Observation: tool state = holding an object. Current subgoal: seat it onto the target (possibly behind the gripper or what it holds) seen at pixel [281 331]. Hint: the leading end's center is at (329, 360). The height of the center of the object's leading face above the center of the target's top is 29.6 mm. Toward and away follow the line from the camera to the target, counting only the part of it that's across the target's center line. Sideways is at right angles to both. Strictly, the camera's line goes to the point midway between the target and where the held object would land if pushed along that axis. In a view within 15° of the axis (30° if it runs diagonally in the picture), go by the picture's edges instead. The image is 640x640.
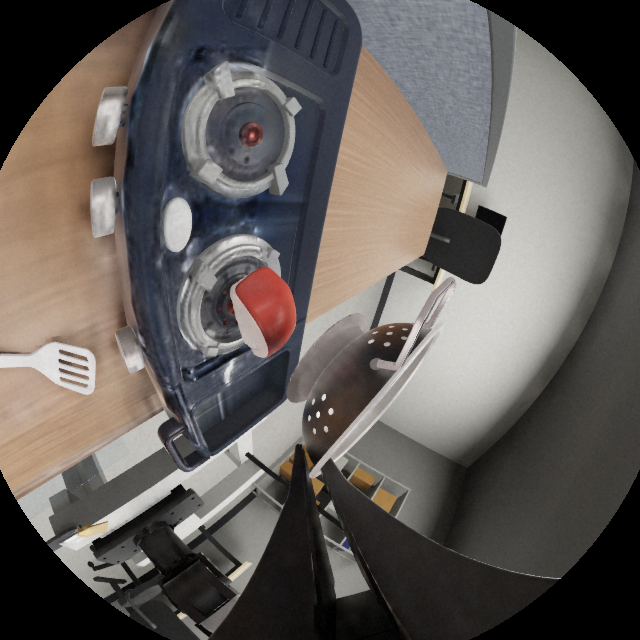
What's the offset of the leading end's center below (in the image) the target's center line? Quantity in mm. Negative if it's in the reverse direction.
+0.1

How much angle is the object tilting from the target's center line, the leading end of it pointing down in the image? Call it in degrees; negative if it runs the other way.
-9

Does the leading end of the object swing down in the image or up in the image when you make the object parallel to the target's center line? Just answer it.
Down

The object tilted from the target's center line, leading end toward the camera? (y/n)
No

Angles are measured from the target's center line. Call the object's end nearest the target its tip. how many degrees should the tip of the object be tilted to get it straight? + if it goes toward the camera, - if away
+2°

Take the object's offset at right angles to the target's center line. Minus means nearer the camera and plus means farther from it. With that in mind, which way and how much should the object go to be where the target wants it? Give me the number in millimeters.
-8.1 mm

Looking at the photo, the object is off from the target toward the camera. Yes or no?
No

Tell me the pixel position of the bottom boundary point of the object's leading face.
(293, 401)

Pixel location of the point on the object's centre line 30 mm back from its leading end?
(371, 396)

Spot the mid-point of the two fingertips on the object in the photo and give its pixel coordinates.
(307, 445)

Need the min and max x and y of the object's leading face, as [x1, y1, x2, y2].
[285, 312, 365, 401]

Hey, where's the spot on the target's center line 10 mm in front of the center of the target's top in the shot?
(295, 339)

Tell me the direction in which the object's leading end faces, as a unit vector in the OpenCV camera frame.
[-0.70, -0.55, 0.46]

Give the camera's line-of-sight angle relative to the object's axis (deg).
70°

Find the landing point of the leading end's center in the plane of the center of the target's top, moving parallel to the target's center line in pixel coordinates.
(287, 335)

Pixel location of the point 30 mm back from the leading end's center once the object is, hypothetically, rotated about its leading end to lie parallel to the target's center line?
(377, 388)

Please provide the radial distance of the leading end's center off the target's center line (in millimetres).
8.1 mm
